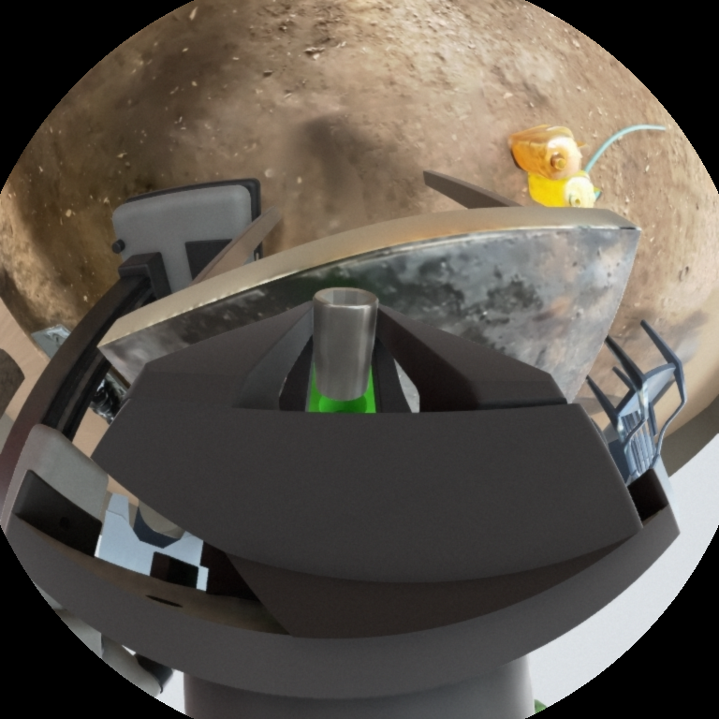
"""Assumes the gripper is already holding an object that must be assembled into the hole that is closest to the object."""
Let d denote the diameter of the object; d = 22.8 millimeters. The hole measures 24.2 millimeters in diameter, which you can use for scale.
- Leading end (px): (341, 385)
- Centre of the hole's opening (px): (343, 404)
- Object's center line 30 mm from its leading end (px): (344, 317)
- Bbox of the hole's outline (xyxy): [318, 385, 367, 425]
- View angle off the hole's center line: 35°
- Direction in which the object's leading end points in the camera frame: [-0.07, 0.86, 0.51]
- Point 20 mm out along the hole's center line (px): (342, 378)
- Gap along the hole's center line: 25.3 mm
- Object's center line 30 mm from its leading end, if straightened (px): (340, 328)
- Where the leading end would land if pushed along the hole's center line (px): (342, 418)
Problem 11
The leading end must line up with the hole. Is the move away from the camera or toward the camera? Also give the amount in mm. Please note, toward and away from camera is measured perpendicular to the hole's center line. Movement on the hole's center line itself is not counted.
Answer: Away, 8.1 mm
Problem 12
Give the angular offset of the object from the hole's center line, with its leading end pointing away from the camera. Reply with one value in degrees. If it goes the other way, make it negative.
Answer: -15
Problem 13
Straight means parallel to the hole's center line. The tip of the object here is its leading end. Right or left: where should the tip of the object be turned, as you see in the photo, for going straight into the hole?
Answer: right
